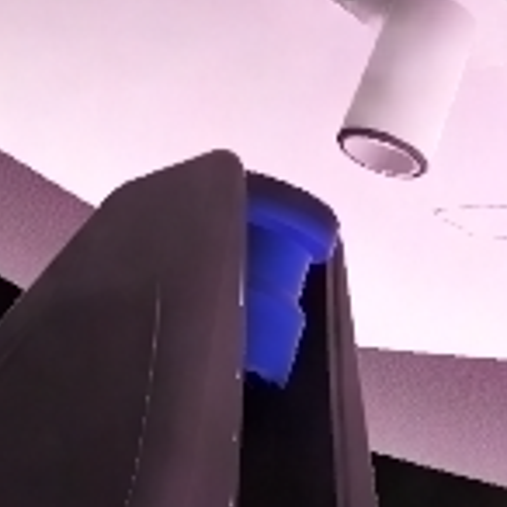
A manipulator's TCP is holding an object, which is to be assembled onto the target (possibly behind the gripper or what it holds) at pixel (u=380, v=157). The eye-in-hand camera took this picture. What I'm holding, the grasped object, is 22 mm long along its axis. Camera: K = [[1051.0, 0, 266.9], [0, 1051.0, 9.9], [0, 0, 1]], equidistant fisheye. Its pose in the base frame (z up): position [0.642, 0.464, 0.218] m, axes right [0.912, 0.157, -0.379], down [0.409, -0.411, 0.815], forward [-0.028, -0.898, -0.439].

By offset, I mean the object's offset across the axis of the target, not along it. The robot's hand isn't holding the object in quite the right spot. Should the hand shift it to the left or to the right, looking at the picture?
It should shift it to the right.
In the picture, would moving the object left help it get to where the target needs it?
No
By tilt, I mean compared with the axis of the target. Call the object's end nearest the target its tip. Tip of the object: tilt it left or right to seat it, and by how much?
Right by 5°
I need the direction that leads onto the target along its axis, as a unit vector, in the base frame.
[0.00, 0.00, -1.00]
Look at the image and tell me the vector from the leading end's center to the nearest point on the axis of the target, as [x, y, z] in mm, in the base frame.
[7.8, 0.5, 0.0]
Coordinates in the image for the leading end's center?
(262, 199)
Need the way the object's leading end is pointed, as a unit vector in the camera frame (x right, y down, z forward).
[0.29, -0.84, 0.46]
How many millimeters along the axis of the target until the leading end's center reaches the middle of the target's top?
7.5 mm
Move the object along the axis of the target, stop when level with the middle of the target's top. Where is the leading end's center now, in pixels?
(296, 122)
